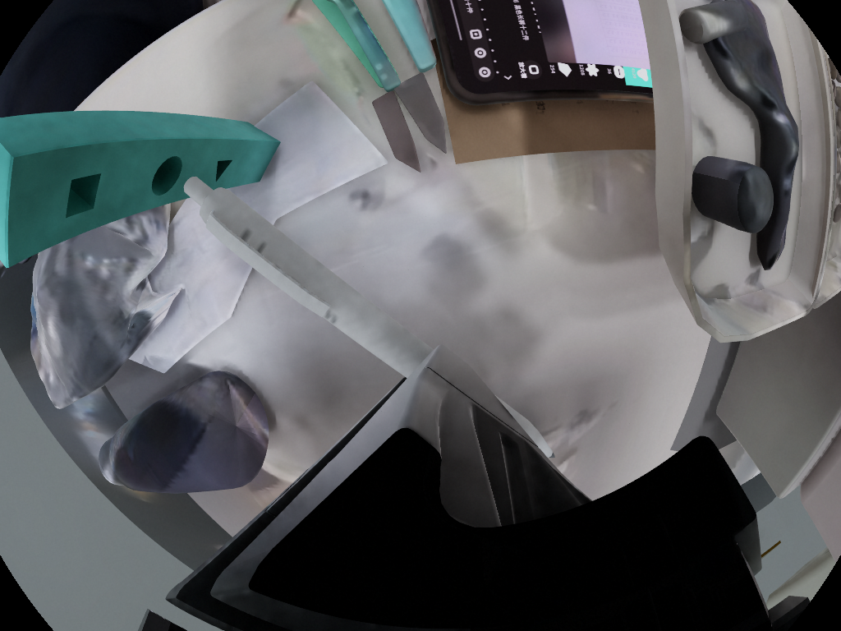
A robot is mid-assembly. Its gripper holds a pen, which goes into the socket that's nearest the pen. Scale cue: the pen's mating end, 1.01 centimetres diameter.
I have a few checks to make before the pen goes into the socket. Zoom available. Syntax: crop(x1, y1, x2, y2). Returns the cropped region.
crop(100, 60, 330, 290)
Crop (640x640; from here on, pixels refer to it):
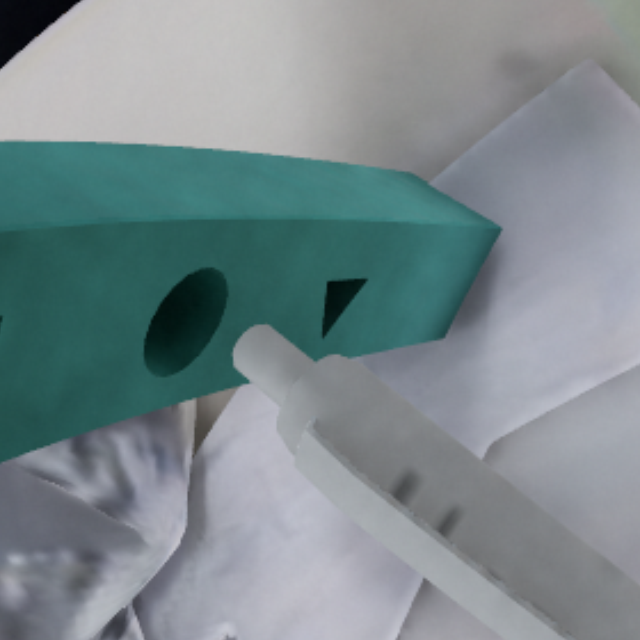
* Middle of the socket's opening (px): (186, 322)
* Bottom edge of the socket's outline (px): (154, 375)
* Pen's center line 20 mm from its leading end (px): (393, 462)
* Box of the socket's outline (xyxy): [143, 267, 227, 377]
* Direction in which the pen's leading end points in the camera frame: [-0.76, -0.59, -0.28]
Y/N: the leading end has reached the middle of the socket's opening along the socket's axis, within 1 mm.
No
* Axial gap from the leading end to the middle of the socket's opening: 8 mm
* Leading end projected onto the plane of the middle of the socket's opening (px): (193, 307)
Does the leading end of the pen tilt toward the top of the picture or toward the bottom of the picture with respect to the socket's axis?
Up
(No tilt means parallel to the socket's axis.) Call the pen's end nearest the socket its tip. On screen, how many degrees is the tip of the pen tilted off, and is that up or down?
5.3°, up
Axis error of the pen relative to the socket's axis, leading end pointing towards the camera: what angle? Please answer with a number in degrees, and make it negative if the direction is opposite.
1.3
